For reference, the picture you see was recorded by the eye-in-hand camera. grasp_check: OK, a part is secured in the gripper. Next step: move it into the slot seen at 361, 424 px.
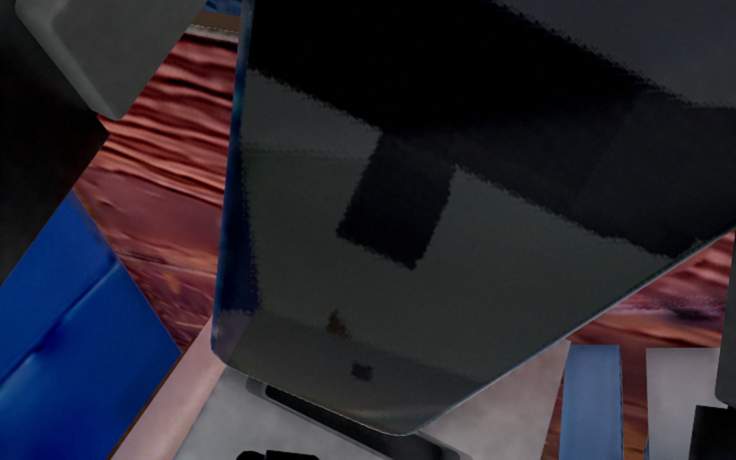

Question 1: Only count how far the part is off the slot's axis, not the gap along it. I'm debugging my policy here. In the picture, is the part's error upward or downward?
Upward
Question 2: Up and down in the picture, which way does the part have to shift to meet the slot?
Down
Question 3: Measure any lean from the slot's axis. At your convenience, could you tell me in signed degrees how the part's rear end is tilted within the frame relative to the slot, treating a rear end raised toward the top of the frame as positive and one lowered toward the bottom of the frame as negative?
+20°
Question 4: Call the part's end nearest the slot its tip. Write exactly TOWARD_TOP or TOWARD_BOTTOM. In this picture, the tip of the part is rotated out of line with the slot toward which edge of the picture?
TOWARD_BOTTOM
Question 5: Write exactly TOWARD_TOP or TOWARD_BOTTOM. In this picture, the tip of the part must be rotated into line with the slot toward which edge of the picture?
TOWARD_TOP
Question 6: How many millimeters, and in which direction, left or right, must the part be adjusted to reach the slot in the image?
16.4 mm, right
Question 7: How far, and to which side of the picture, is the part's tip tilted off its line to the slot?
12° to the left
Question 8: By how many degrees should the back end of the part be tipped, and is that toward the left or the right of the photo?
12°, toward the left.
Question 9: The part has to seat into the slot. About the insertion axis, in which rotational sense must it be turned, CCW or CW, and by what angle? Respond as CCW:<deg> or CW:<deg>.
CW:4
